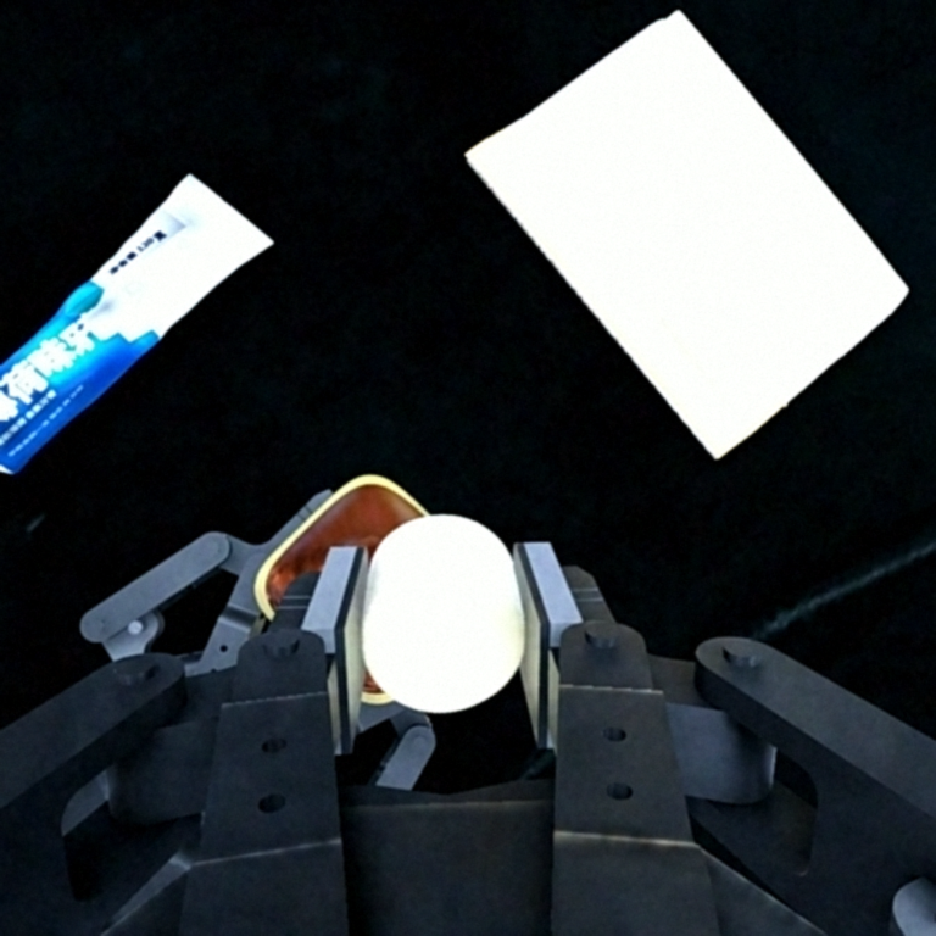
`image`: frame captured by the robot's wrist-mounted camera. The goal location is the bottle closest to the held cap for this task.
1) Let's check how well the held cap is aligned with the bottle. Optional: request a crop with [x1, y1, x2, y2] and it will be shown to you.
[240, 370, 640, 770]
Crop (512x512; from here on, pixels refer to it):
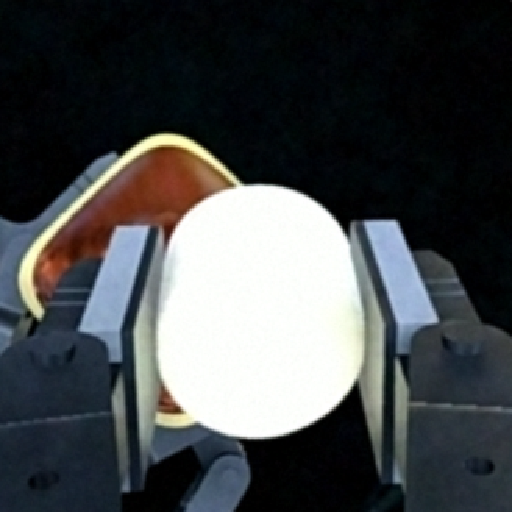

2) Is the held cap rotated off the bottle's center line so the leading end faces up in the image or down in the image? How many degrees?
Up, 25°

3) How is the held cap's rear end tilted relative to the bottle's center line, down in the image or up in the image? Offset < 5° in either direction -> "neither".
Down

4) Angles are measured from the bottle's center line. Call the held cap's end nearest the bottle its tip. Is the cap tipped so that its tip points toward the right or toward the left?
Its tip points toward the right.

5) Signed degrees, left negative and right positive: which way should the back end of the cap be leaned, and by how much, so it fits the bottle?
+4°

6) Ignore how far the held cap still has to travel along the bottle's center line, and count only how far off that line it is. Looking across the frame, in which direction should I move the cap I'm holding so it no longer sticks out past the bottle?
To the left.
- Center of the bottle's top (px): (170, 276)
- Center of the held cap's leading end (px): (260, 272)
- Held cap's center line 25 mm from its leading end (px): (262, 348)
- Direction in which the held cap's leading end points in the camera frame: [-0.04, -0.28, 0.96]

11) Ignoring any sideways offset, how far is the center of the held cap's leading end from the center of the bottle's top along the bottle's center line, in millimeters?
Hard to tell from nearly end-on: roughly 24 to 45 mm. A look from the side would help.
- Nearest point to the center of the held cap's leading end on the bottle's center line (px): (171, 276)
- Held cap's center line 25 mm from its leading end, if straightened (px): (277, 272)
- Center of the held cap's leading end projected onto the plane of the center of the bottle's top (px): (245, 272)
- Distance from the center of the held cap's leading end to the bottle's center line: 14 mm
